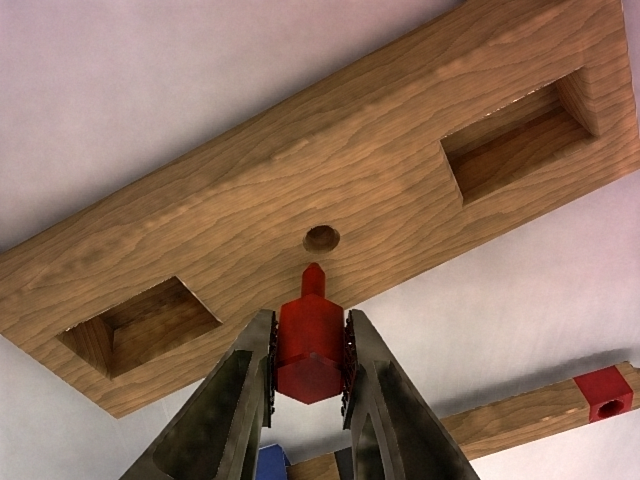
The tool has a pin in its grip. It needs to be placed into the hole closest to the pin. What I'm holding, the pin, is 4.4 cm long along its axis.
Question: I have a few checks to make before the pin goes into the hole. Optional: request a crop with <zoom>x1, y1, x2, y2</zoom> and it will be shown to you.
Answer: <zoom>260, 160, 420, 320</zoom>
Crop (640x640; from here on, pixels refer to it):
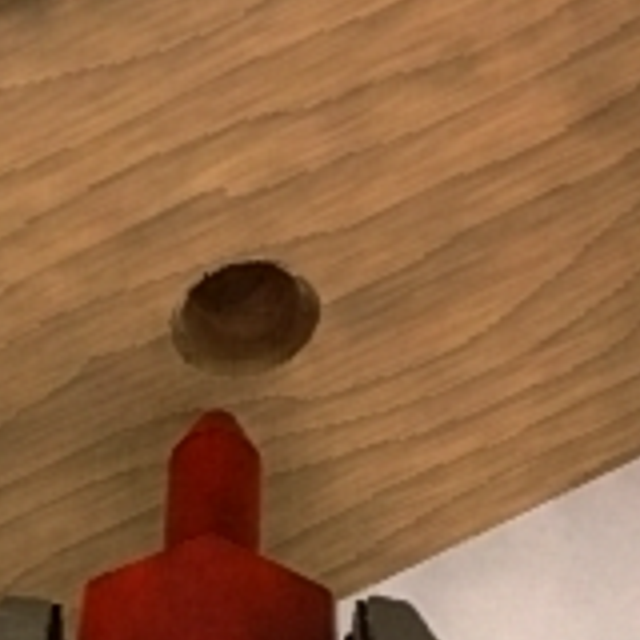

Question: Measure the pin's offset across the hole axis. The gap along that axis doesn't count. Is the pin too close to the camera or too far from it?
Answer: Too far

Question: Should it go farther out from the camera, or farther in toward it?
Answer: Farther in toward the camera, 7.9 mm.

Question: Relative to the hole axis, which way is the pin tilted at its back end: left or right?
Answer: left

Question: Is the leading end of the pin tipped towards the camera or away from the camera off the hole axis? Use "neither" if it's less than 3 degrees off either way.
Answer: away
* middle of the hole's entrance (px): [244, 319]
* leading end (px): [217, 424]
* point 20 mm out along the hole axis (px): [301, 506]
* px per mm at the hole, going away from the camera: 10.5
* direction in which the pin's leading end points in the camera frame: [0.02, -0.60, 0.80]
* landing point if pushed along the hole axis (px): [214, 412]
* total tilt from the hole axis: 12 degrees
